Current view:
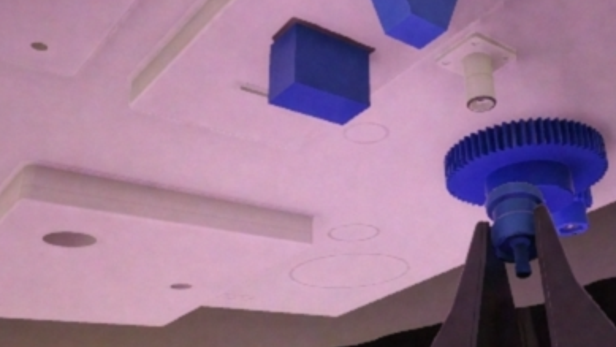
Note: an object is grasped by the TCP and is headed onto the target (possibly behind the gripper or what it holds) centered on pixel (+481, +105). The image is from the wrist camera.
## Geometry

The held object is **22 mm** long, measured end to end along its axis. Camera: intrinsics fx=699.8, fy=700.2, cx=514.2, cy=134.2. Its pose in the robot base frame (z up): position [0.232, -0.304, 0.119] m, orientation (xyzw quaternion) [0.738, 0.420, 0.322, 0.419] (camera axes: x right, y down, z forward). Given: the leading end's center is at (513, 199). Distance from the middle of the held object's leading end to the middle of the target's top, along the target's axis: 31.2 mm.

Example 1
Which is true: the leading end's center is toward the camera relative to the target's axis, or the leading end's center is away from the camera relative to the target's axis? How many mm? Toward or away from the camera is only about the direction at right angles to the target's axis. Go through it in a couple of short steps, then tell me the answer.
Leading end at (513, 199), target at (481, 105)
Gap along the axis ≈ 31.2 mm
Pushed straight on, it lands at (500, 93)
Its miss has a component of 9.3 px toward the camera
Scale that way ≈ 1.76 px/mm
Offset = 9.3 / 1.76 = 5.3 mm
Answer: 5.3 mm toward

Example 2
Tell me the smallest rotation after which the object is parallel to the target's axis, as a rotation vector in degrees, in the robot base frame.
[7, 15, 0]

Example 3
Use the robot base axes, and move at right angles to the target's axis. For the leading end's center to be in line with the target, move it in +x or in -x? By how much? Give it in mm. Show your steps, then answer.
Move right ≈ -5.4 mm, along [0.42, 0.91, 0.00]
Move away from the camera ≈ 5.3 mm, along [0.91, -0.42, 0.00]
x: -5.4 × 0.42 + 5.3 × 0.91 = 2.6 mm
Answer: 2.6 mm +x

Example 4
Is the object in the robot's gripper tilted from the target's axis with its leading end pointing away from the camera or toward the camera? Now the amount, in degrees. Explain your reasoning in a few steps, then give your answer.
If it were straight, the object would be seen about 69° from end-on
It's seen about 53° from end-on
Its tail end leans 69 - 53 = 16° toward the camera, so its leading end points away from the camera
Answer: 16° away

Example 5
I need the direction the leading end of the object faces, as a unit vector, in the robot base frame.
[0.26, -0.11, -0.96]

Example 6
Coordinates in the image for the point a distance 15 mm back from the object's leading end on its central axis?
(520, 248)

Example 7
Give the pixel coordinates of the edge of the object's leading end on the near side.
(512, 181)

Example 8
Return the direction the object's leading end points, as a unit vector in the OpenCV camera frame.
[-0.11, -0.73, 0.67]

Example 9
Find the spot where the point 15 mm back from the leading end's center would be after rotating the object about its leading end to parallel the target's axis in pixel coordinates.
(521, 255)
